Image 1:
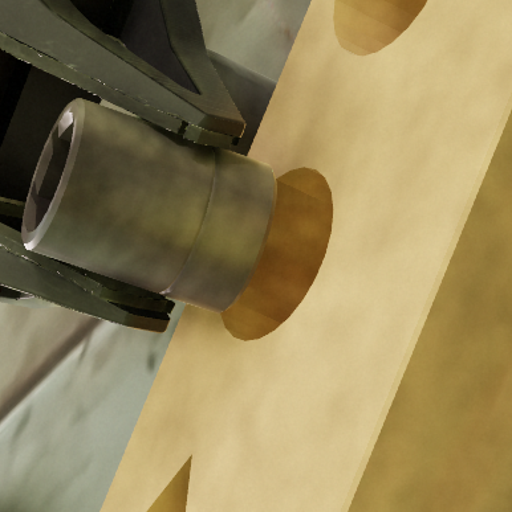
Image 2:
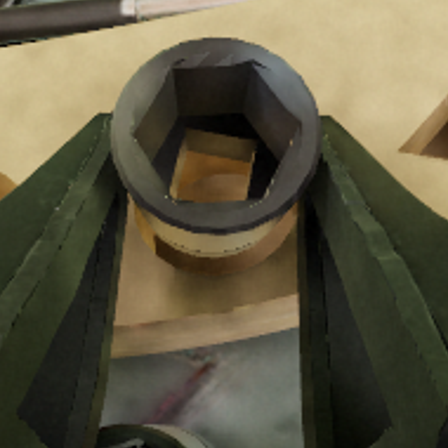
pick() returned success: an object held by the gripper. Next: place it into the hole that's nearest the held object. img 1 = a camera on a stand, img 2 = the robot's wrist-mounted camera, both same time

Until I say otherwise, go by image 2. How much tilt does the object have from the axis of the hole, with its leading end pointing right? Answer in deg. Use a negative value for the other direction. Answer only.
-4
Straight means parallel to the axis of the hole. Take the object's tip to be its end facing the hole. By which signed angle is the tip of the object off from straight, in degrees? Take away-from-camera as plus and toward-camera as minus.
+14°
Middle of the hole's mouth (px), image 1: x=274, y=253
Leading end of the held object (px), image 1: x=246, y=240
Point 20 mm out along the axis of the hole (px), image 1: x=185, y=212
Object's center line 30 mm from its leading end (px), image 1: x=92, y=187
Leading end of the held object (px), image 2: x=212, y=186
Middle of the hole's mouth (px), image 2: x=215, y=198
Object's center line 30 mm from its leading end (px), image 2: x=215, y=145
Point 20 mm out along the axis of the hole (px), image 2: x=204, y=153
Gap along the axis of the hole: 6.3 mm
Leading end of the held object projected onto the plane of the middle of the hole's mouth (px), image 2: x=215, y=199
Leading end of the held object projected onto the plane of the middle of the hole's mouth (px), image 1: x=274, y=253
